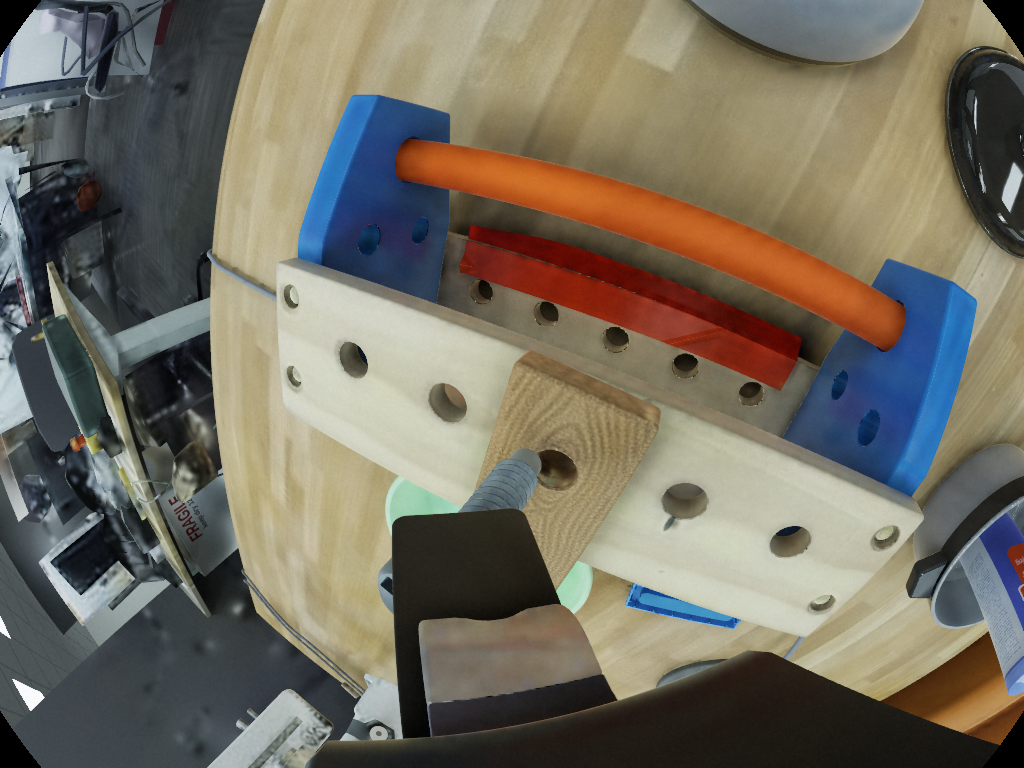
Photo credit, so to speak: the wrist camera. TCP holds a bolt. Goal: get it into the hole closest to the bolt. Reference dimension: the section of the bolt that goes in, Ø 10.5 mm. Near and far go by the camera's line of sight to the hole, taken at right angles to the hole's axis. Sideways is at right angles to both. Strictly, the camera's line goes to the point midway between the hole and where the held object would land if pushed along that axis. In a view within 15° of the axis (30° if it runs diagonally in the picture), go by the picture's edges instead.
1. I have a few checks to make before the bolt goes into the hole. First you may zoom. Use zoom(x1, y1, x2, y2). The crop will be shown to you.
zoom(470, 350, 680, 560)
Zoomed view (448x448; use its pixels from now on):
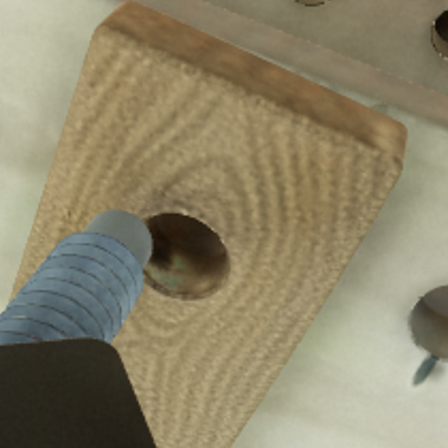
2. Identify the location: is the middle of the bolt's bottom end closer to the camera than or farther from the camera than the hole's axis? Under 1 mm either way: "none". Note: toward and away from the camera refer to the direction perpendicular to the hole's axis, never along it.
closer
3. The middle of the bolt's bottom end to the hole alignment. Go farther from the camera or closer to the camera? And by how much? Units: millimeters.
farther, 4.6 mm
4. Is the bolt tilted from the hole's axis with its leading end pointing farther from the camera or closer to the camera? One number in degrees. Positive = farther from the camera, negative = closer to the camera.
3
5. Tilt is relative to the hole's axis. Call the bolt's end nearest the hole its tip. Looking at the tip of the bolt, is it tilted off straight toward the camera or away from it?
Away
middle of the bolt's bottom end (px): [121, 237]
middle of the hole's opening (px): [178, 257]
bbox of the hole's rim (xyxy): [130, 214, 226, 297]
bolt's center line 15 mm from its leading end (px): [73, 305]
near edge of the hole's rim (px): [199, 222]
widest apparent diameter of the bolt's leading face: 69 px
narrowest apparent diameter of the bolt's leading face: 55 px
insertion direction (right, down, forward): [0.38, -0.40, 0.84]
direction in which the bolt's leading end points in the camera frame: [0.37, -0.34, 0.86]
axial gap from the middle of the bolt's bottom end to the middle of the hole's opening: 7.6 mm
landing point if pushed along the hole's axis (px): [142, 205]
